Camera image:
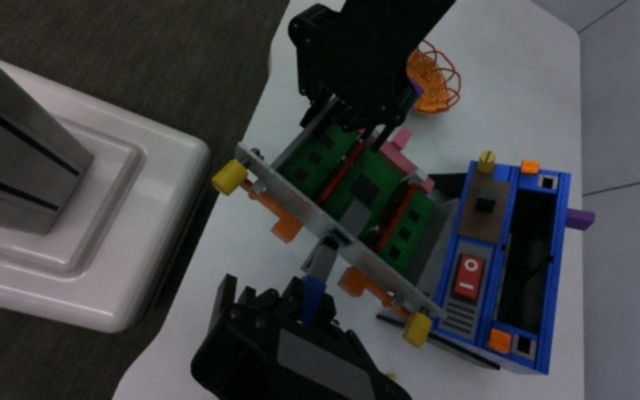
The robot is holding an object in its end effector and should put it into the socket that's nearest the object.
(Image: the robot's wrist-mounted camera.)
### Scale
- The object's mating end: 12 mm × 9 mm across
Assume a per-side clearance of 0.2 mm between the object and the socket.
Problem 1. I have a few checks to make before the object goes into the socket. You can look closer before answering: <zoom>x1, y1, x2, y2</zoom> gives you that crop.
<zoom>270, 210, 390, 330</zoom>
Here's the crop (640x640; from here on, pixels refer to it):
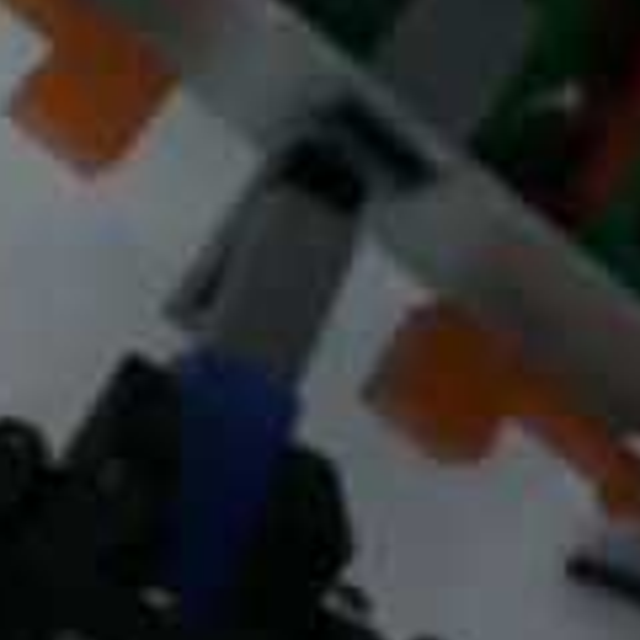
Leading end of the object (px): (314, 207)
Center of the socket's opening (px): (375, 147)
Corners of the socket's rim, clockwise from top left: (321, 123), (352, 107), (430, 172), (396, 185)
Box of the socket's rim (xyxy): [321, 107, 430, 185]
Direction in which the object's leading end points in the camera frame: [0.41, -0.80, 0.43]
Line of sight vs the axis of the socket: 66.5 deg
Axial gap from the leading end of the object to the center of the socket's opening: 12.2 mm
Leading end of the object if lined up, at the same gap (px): (325, 221)
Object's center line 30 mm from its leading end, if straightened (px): (179, 407)
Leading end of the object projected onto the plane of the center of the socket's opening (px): (364, 132)

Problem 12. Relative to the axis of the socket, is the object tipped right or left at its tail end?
Right

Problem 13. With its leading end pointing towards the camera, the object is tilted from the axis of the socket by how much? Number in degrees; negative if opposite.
2.4

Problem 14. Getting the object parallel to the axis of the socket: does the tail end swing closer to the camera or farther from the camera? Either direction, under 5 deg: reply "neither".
neither

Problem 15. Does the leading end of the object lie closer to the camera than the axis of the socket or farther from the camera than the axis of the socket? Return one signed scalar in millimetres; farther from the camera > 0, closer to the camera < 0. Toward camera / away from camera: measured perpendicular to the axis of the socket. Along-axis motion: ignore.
-1.9

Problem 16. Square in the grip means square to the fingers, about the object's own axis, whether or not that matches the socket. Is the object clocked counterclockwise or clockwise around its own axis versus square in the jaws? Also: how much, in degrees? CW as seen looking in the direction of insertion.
Clockwise, 2.2 deg
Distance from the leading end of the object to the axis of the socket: 2.9 mm
